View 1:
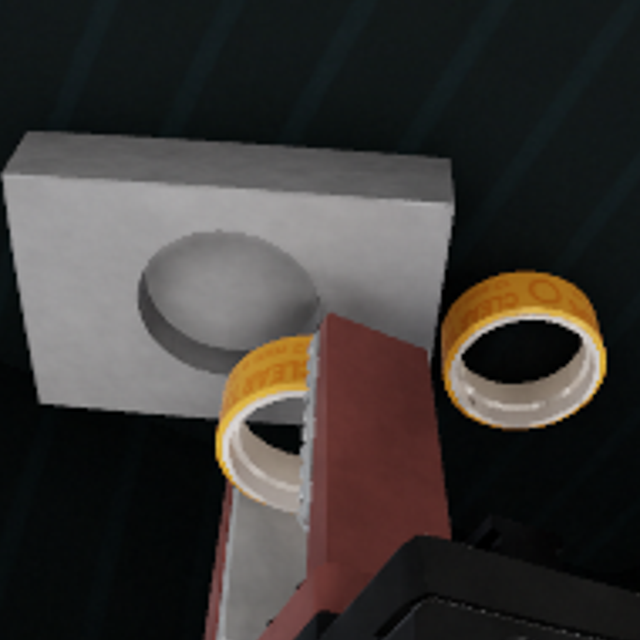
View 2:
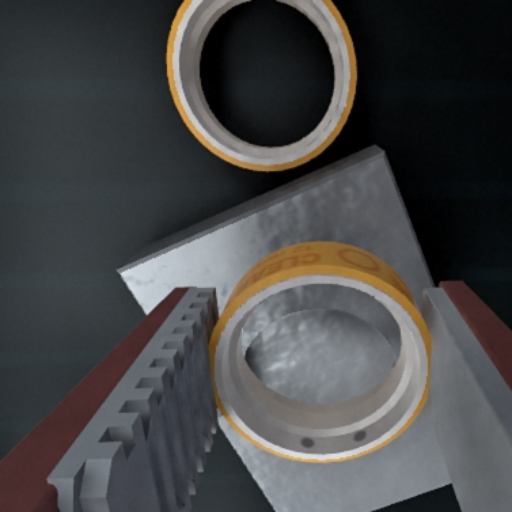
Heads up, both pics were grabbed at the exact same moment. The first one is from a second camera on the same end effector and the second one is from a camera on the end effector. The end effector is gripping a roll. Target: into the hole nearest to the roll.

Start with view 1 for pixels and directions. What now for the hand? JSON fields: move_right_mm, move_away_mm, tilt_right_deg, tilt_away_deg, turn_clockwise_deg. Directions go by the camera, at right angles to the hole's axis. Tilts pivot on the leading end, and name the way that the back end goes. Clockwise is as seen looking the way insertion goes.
{"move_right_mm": -18.9, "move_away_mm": -6.9, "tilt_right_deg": 0, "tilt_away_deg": 0, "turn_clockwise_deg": 0}
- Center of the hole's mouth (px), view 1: (227, 307)
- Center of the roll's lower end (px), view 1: (315, 403)
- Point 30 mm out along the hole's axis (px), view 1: (206, 417)
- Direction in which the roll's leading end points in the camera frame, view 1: [-0.03, -0.58, 0.81]
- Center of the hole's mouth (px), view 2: (320, 380)
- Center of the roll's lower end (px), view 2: (322, 334)
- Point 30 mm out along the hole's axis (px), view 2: (320, 481)
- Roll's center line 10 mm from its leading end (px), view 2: (321, 363)
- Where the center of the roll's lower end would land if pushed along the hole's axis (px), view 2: (321, 298)
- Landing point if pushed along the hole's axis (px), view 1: (319, 347)
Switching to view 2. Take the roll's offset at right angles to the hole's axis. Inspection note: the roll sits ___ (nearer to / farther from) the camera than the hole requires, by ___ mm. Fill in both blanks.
Nearer to, 20.1 mm
